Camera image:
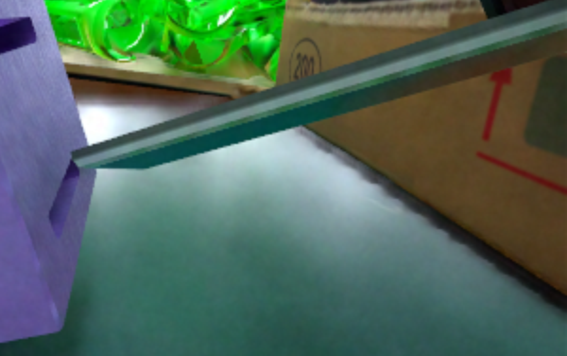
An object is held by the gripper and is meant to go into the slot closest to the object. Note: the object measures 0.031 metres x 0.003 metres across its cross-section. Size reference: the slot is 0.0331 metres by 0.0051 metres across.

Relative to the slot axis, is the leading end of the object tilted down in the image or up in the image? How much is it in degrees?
Down, 2 degrees
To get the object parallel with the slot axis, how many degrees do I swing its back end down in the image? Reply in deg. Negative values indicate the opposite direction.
2
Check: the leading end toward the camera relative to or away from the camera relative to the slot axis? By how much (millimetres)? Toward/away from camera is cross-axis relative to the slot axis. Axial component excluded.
Toward, 3.1 mm
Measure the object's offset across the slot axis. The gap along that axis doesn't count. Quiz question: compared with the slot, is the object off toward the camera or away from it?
Toward it
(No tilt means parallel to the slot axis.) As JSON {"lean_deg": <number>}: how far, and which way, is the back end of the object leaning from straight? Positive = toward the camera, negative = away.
{"lean_deg": 12}
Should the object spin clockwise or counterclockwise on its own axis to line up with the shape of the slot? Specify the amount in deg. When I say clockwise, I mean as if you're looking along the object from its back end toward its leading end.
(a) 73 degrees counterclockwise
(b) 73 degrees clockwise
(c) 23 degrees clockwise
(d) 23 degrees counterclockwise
d
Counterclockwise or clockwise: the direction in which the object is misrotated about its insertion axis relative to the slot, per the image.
clockwise
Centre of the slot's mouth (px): [67, 190]
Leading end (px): [110, 163]
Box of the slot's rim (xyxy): [49, 152, 79, 236]
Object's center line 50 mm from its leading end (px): [445, 64]
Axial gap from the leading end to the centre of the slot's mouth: 9.5 mm
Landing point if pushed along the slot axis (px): [59, 176]
